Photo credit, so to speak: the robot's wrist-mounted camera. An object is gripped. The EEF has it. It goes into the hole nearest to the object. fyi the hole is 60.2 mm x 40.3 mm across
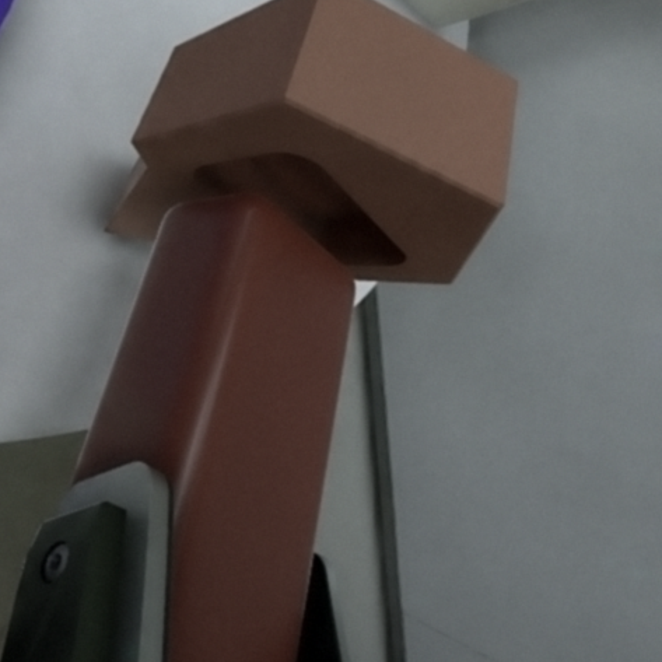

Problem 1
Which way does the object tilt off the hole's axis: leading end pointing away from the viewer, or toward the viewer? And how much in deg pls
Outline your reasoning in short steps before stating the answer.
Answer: If it were straight, the object would be seen about 69° from end-on
It's seen about 67° from end-on
Its rear end leans 69 - 67 = 2° toward the viewer, so its leading end points away from the viewer
Answer: 2° away
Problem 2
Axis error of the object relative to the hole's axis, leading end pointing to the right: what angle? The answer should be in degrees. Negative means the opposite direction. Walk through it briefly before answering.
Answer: Leading end at (269, 235)
50 mm back along its center line: (222, 421)
If it were straight, that would be at (212, 418)
The difference has a component of 10.1 px to the right
At about 4.15 px/mm, that's 10.1 / 4.15 = 2.4 mm
Its rear end leans asin(2.4 / 50) = 3° that way, so its leading end points to the left
Answer: -3
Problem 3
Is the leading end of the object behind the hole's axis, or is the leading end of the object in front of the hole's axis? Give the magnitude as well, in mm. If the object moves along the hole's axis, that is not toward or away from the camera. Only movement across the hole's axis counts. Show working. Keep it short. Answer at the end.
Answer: Leading end at (269, 235), hole at (302, 220)
Gap along the axis ≈ 5.7 mm
Pushed straight in, it lands at (275, 217)
Its miss has a component of 5.3 px away from the viewer
Scale that way ≈ 1.44 px/mm
Offset = 5.3 / 1.44 = 3.7 mm
Answer: 3.7 mm behind
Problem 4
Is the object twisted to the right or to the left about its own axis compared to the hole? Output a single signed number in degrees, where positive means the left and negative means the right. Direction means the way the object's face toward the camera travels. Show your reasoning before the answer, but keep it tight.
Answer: Across its leading end, its midline runs from (232, 237) to (312, 232)
Matched to the hole, that would run from (233, 238) to (311, 231)
So it's rolled about 2° to the right
Answer: -2
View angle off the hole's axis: 66°
